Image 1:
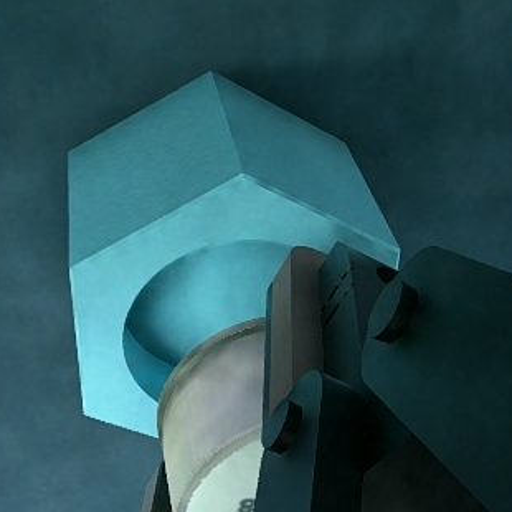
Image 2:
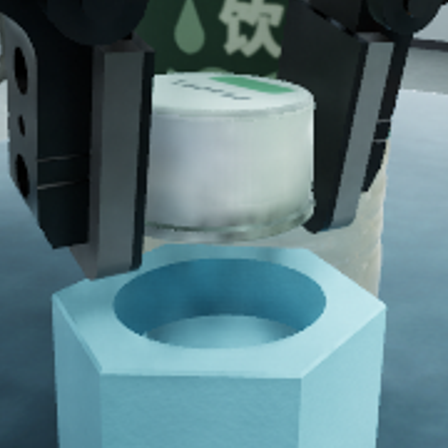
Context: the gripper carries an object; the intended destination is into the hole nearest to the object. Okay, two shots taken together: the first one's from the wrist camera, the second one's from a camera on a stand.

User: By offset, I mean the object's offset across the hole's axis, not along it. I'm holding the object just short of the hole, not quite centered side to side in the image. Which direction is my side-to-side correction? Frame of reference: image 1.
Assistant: Leftward.
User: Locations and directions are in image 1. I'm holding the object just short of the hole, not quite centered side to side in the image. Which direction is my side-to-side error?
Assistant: Rightward.
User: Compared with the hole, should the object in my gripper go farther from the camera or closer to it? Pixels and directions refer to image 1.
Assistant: It should go closer to the camera.
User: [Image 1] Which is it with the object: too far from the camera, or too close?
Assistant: Too far from the camera, 2 mm.
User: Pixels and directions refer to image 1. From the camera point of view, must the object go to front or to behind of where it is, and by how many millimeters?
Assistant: To front, 2 mm
